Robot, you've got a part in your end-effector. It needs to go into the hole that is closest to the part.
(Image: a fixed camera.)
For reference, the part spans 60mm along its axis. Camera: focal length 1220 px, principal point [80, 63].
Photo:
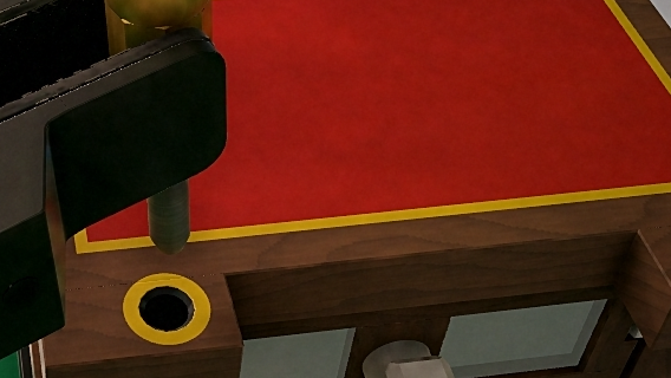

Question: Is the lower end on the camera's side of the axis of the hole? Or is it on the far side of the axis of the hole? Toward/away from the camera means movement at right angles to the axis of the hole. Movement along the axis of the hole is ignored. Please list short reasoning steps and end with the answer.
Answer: Lower end at [170, 244], hole at [166, 308]
Gap along the axis ≈ 7.4 mm
Pushed straight in, it lands at [168, 275]
Its miss has a component of 32.3 px away from the camera
Scale that way ≈ 5.35 px/mm
Offset = 32.3 / 5.35 = 6.0 mm
Answer: far side

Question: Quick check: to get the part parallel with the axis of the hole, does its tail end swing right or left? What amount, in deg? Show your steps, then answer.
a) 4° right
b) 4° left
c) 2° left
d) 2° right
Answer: Lower end at [170, 244]
30 mm back along its center line: [163, 105]
If it were straight, that would be at [179, 97]
The difference has a component of 15.4 px left
At about 7.62 px/mm, that's 15.4 / 7.62 = 2.0 mm
Its tail end leans asin(2.0 / 30) = 4° that way, so its lower end points right
Answer: a

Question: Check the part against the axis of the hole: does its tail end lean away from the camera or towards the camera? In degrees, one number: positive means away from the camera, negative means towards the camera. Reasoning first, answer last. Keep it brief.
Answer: If it were straight, the part would be seen about 40° from end-on
It's seen about 37° from end-on
Its tail end leans 40 - 37 = 3° towards the camera, so its lower end points away from the camera
Answer: -3

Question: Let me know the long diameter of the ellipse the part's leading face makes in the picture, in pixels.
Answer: 34 px

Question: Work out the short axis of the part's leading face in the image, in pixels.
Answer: 27 px

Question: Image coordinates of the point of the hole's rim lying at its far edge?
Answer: [167, 288]

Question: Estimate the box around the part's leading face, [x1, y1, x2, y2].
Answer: [153, 231, 187, 258]

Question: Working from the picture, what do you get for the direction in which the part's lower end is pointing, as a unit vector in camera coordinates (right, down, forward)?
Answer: [0.08, 0.71, 0.70]

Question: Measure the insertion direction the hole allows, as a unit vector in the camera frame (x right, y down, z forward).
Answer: [0.01, 0.74, 0.67]

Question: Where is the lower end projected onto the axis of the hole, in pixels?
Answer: [168, 276]
